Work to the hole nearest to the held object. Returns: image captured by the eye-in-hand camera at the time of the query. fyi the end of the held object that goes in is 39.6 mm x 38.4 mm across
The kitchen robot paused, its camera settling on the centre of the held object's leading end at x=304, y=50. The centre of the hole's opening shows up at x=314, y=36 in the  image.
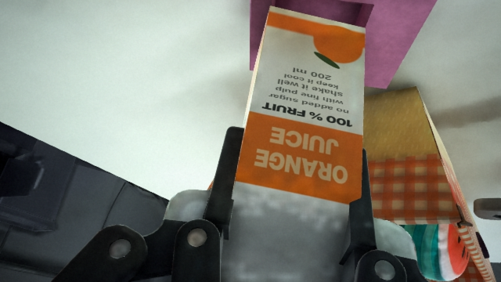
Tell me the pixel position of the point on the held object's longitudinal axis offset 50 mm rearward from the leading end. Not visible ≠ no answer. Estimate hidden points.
x=290, y=152

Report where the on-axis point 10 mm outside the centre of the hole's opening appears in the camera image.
x=312, y=53

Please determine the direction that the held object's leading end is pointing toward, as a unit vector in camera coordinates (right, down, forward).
[0.17, -0.88, 0.45]

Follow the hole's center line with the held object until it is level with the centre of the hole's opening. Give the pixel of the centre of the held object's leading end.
x=306, y=34

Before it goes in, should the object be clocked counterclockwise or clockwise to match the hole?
counterclockwise

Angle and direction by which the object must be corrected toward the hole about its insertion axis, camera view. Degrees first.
8.1° counterclockwise

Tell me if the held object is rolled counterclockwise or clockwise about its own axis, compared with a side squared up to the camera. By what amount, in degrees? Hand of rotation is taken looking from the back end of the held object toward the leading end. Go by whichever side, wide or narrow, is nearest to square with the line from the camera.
clockwise, 10.6°

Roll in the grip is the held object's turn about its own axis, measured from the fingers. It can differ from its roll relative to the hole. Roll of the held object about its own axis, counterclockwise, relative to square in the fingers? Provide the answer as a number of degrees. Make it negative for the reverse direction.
-6.2

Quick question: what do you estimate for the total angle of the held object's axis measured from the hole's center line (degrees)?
0.2°
